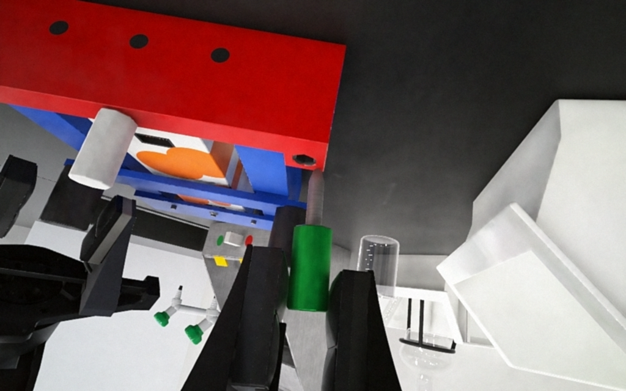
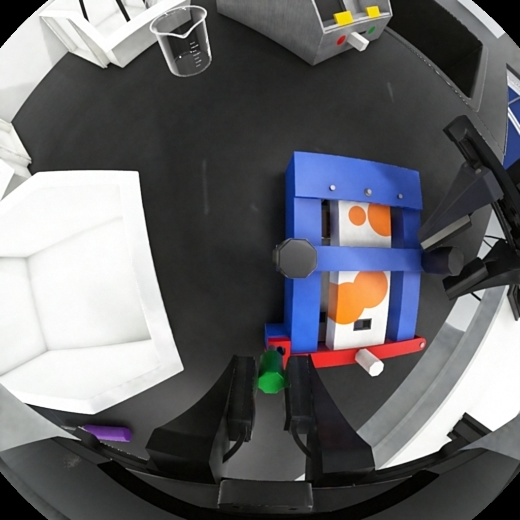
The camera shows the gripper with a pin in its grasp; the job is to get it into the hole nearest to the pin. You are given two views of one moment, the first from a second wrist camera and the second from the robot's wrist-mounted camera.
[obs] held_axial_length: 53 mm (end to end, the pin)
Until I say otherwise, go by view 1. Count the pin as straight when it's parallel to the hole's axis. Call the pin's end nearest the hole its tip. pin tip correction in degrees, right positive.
6
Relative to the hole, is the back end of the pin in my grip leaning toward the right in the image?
Yes
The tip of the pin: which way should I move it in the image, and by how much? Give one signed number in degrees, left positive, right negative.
-6°
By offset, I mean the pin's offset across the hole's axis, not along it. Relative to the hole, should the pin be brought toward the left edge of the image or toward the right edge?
It should be brought toward the left edge.
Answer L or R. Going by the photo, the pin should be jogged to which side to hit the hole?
L
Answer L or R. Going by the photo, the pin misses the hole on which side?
R
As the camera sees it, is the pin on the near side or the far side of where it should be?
the far side
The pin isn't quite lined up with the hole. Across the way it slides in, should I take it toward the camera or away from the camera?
toward
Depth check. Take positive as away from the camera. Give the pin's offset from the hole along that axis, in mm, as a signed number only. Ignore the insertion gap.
+5
